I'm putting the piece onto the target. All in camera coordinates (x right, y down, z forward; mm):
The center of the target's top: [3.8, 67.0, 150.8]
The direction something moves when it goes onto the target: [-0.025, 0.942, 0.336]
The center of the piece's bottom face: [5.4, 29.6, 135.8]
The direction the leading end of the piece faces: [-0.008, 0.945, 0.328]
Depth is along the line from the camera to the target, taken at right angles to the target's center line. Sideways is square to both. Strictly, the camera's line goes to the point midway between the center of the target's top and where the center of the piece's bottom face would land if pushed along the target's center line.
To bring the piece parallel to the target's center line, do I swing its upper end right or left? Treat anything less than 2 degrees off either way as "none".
none
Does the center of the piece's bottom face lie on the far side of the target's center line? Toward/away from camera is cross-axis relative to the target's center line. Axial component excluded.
no
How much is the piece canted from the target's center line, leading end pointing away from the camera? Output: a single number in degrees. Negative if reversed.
0
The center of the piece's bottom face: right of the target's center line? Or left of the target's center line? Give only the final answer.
right
